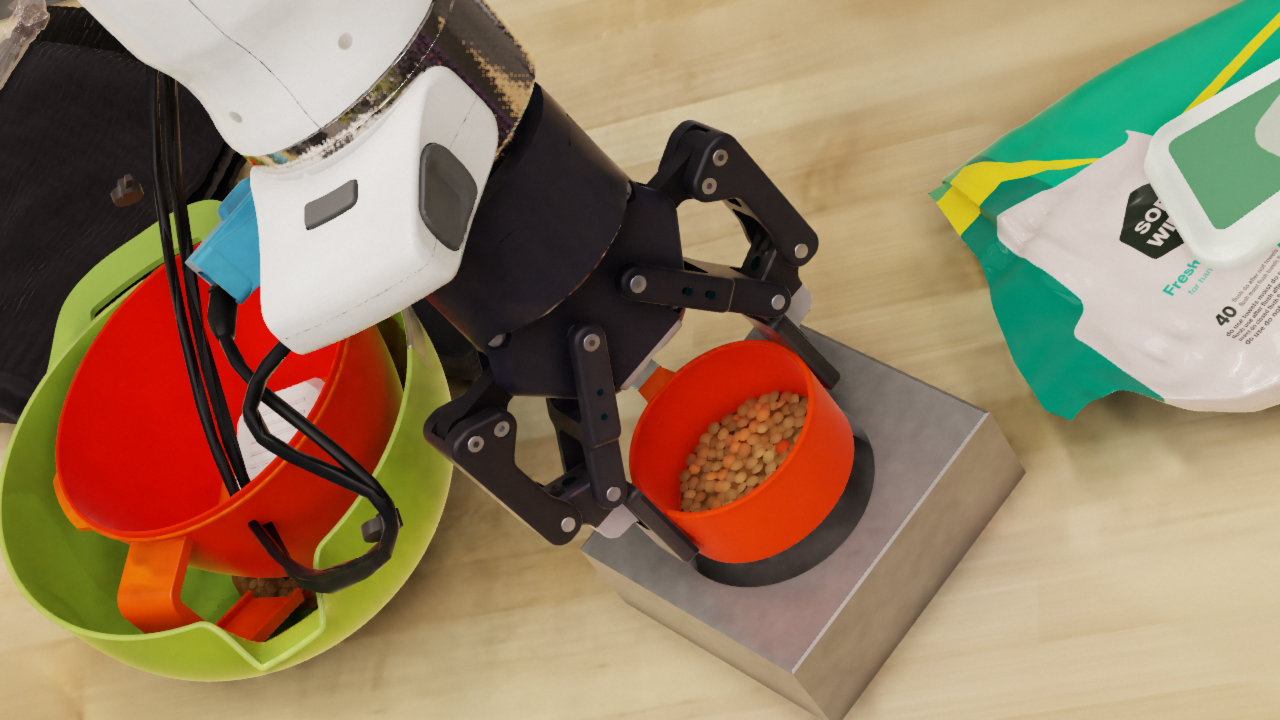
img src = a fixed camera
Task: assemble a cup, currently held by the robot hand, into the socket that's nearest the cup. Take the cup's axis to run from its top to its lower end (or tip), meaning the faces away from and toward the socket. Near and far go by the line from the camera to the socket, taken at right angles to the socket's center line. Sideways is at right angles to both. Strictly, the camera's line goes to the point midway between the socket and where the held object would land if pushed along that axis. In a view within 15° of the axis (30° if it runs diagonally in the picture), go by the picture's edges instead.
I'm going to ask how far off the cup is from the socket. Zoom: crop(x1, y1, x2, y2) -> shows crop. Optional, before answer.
crop(560, 260, 950, 650)
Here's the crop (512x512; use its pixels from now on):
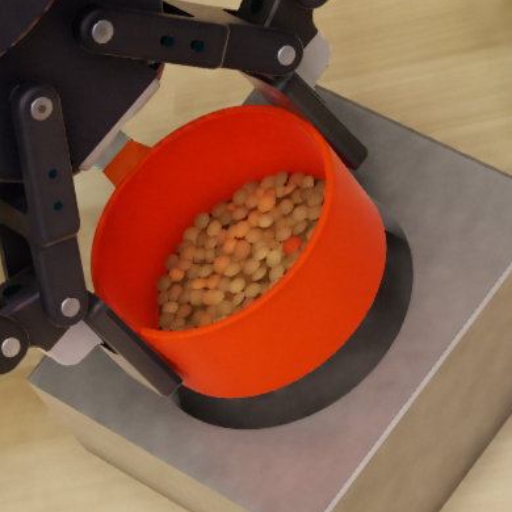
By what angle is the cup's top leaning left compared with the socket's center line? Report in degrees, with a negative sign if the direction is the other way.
+4
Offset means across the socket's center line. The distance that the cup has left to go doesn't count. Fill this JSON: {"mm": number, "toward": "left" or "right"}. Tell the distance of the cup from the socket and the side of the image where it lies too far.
{"mm": 1.1, "toward": "right"}
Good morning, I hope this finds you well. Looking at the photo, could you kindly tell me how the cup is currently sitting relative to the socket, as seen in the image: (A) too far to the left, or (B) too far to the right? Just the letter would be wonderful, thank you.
B
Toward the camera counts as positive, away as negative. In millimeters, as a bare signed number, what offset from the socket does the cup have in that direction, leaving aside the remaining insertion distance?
-1.6
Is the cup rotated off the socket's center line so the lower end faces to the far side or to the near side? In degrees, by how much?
5° to the near side
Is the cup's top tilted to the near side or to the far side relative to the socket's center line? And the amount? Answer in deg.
5° to the far side
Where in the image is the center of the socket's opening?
[277, 302]
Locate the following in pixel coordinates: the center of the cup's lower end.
[269, 284]
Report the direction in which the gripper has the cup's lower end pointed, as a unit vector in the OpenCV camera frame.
[0.51, 0.56, 0.66]
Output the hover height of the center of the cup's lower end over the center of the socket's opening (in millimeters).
6.2
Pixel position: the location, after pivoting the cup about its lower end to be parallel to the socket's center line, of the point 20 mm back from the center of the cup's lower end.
[240, 246]
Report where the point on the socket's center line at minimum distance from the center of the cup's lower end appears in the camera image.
[268, 290]
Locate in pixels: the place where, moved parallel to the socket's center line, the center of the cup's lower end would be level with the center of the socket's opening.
[277, 296]
